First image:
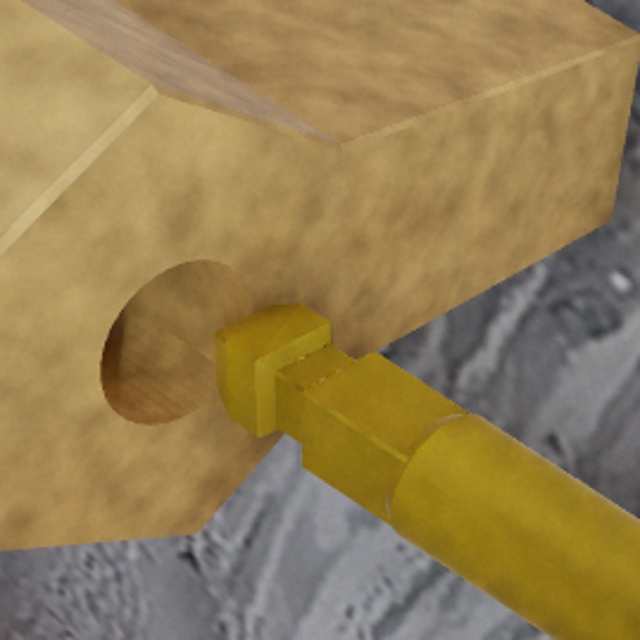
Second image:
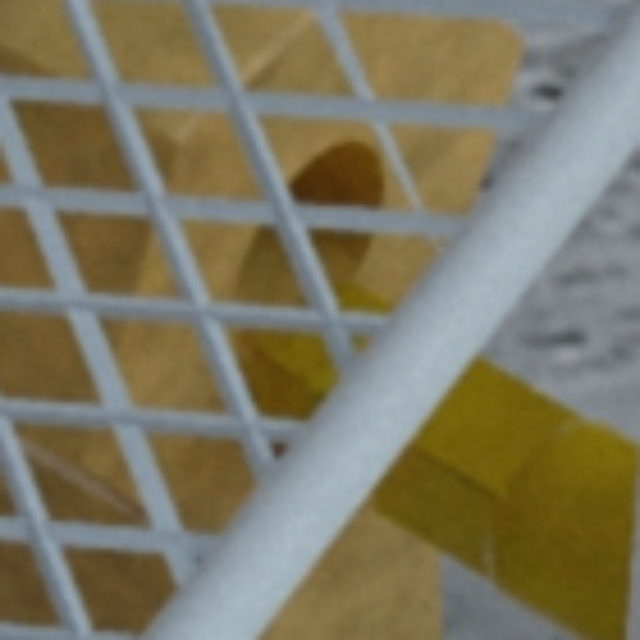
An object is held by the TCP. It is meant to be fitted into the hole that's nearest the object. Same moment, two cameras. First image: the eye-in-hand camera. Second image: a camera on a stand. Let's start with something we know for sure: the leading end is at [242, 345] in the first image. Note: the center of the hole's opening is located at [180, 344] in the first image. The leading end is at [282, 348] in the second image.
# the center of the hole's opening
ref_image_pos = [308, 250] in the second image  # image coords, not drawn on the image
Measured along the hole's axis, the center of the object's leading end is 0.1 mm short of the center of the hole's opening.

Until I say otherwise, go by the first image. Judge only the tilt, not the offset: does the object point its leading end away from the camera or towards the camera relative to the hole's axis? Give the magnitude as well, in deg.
Towards, 1°

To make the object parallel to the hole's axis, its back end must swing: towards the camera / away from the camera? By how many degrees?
Towards, 1°

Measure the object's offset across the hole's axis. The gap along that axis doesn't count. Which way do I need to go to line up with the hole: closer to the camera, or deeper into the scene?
Closer to the camera.

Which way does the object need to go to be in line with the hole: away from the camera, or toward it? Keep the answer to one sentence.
It needs to go toward the camera.
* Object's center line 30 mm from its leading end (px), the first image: [527, 533]
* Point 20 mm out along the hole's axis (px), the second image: [569, 397]
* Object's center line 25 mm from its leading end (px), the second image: [604, 539]
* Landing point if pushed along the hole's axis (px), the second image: [281, 347]
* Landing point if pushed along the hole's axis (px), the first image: [242, 345]

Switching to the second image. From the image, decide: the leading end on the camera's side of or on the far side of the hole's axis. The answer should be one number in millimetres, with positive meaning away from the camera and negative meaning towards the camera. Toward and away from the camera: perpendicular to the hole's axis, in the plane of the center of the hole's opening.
+3.3
